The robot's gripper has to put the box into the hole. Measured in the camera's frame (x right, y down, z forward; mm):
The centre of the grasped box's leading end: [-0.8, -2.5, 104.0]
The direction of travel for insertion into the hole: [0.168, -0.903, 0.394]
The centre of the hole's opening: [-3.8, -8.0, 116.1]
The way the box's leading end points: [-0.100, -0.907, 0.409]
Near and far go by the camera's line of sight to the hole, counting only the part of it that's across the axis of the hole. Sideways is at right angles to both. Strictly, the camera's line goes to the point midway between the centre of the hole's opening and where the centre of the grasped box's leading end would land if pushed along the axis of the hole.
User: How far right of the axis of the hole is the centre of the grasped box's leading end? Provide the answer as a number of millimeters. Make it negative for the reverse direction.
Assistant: 3.7

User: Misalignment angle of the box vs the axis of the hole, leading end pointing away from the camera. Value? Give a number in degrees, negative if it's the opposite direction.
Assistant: 2.4

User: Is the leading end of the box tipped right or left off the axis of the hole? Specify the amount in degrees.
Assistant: 15.2° left

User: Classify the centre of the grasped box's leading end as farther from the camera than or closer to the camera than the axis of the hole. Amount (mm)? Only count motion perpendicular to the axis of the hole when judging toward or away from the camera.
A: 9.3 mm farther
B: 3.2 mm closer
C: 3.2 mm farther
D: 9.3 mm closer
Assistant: D
